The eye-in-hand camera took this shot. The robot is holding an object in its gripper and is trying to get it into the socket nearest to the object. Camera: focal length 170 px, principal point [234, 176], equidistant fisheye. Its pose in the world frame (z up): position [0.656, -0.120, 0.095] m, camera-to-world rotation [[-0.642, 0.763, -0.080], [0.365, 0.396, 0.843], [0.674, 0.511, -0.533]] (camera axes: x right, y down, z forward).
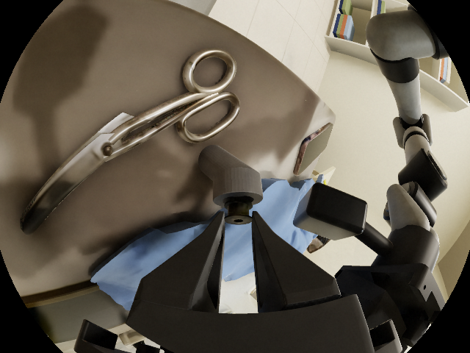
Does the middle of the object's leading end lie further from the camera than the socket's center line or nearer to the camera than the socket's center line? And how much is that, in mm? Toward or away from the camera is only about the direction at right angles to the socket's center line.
Hard to tell from this view: probably between 0.0 mm and 10.0 mm further. I'd look again from closer, or from another side.
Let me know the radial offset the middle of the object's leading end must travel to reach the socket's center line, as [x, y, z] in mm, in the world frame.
[-0.5, -2.5, 0.5]
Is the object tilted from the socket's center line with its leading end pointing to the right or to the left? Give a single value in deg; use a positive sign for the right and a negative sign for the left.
3
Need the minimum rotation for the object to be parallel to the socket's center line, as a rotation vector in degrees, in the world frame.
[-6, -1, 5]
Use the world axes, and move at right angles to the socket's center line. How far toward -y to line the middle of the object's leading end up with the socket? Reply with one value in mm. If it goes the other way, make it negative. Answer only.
2.5
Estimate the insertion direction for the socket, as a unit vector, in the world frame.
[-0.69, 0.00, -0.72]
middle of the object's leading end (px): [238, 205]
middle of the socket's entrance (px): [238, 200]
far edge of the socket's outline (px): [238, 205]
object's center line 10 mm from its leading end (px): [238, 218]
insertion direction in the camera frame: [-0.04, -0.90, 0.44]
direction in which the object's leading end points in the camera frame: [0.01, -0.84, 0.55]
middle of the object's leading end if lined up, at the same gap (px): [238, 204]
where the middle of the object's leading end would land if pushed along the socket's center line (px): [238, 201]
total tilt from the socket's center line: 8°
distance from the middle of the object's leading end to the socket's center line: 2.6 mm
